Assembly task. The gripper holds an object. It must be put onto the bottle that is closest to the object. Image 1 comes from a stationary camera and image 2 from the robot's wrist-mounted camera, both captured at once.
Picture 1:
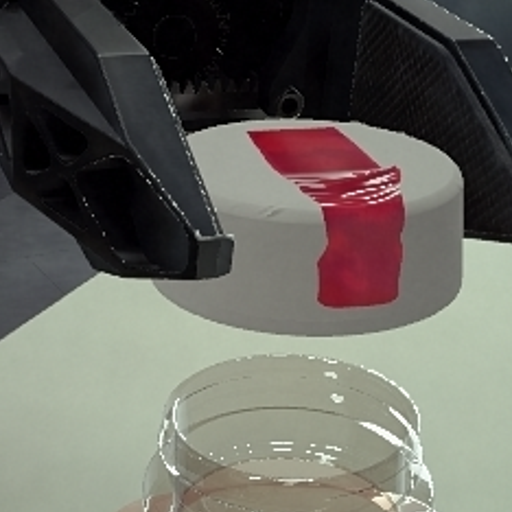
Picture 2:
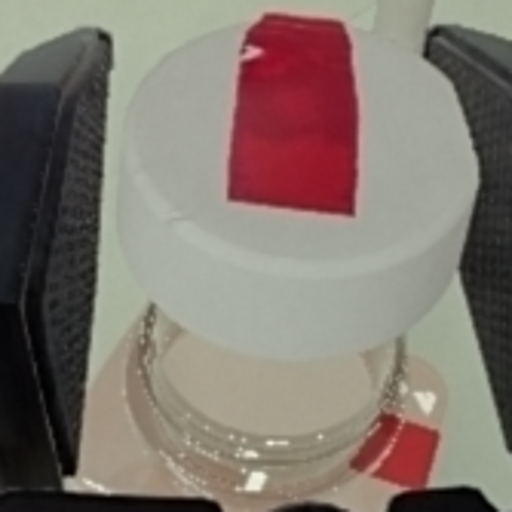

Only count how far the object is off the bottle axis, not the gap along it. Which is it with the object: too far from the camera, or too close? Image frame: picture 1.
Too close to the camera, 2 mm.
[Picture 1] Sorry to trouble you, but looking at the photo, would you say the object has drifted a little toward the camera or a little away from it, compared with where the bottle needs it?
toward
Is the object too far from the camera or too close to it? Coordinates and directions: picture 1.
Too close to the camera, by 2 mm.
